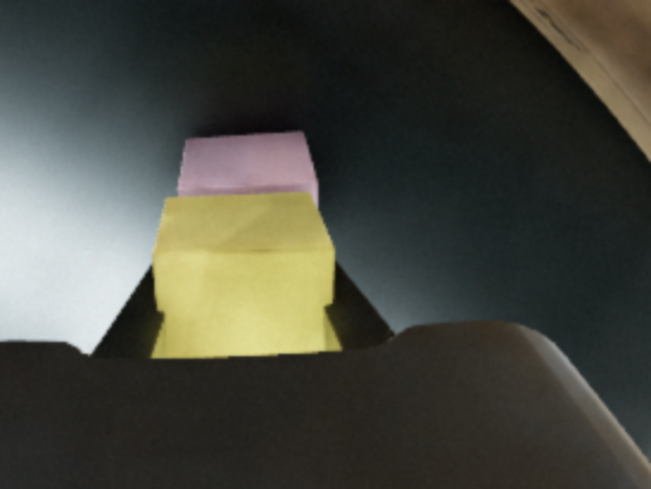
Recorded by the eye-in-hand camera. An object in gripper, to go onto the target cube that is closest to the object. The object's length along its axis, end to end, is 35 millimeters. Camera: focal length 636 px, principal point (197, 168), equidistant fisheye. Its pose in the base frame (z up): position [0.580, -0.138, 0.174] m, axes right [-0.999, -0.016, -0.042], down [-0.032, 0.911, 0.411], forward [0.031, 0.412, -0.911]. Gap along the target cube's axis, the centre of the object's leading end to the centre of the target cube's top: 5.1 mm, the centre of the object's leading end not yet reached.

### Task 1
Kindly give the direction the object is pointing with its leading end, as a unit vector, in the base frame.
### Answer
[0.00, 0.15, -0.99]
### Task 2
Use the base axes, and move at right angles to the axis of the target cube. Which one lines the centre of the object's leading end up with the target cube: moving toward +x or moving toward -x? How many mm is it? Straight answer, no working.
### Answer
2.8 mm -x
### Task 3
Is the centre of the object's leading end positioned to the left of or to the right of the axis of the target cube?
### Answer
left
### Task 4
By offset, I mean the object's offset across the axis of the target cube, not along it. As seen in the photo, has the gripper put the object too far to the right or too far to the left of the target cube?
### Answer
It has put it too far to the left.
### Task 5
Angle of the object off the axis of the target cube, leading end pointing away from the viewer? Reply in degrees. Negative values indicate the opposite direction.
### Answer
8
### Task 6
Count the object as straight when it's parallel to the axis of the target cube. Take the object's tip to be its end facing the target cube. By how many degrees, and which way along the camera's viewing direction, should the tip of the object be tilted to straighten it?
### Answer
8° toward the camera
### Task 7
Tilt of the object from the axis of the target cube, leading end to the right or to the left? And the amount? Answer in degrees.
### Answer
1 degree left
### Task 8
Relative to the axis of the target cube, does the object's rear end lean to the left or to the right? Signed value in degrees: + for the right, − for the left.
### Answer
1
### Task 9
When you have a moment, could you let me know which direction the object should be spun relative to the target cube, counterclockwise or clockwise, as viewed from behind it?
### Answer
Counterclockwise
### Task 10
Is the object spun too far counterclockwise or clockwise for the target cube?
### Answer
Clockwise
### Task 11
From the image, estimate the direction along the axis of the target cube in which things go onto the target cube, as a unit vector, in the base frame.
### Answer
[0.00, 0.00, -1.00]
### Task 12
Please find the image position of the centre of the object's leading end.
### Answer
(240, 259)
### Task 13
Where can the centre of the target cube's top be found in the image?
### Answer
(251, 246)
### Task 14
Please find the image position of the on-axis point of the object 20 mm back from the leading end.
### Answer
(242, 295)
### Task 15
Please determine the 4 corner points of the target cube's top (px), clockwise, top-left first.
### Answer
(176, 189), (319, 180), (318, 297), (190, 305)
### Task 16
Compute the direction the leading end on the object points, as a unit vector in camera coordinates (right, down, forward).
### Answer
[0.04, -0.27, 0.96]
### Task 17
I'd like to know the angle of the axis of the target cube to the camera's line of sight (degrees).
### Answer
31
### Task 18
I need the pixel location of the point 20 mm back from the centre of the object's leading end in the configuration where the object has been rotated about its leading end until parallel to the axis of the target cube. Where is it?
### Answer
(242, 307)
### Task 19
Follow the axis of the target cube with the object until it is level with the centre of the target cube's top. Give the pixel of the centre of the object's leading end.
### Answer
(240, 248)
